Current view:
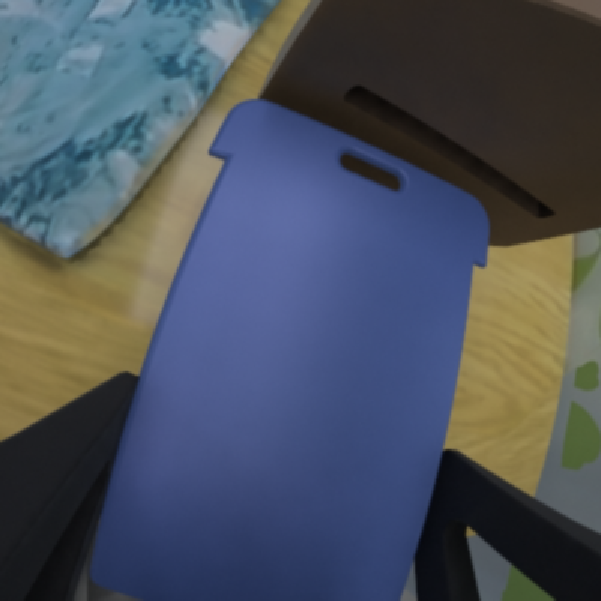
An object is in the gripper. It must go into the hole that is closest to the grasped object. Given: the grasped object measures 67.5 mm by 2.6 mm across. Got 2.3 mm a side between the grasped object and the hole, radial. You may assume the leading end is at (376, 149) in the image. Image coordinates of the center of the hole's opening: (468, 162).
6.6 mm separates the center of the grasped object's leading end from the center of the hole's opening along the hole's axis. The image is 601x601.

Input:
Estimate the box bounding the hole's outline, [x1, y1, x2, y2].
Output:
[340, 83, 557, 219]

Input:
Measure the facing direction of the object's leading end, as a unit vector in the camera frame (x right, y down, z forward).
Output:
[0.25, -0.88, 0.41]

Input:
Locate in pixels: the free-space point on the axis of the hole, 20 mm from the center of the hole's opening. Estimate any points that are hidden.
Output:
(458, 234)

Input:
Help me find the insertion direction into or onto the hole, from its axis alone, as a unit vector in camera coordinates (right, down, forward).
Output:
[0.25, -0.92, 0.29]

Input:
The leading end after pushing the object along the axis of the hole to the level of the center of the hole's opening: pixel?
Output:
(382, 127)

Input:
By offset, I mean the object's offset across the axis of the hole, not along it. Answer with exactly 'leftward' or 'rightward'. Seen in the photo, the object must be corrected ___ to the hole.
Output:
rightward

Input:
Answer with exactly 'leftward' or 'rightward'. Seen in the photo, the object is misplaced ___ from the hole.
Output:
leftward

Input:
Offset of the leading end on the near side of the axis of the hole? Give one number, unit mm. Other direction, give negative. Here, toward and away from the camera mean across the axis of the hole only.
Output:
8

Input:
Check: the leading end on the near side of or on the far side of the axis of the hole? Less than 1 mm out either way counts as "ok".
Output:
Near side

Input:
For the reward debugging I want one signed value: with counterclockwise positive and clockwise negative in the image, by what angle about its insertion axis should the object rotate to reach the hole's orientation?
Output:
-8°

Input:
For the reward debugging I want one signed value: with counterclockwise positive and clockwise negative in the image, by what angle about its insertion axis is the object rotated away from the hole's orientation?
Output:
8°

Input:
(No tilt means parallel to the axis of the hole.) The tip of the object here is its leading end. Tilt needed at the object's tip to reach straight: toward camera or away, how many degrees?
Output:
Toward, 7°

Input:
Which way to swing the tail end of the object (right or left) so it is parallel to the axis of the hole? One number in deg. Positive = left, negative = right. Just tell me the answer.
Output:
1
